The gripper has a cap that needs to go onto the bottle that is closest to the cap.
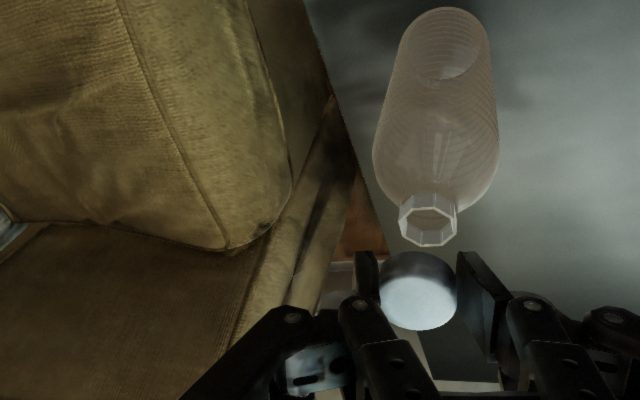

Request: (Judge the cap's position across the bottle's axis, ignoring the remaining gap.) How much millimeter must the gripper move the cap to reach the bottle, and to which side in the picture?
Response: 3 mm to the right
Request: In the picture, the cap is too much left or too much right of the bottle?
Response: Too much left
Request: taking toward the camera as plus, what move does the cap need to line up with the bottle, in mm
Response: +4 mm
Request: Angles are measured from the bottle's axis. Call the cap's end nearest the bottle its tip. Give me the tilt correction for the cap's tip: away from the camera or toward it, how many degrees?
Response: Toward the camera, 6.6°
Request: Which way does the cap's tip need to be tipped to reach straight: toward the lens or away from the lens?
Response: Toward the lens, by 6.6°.
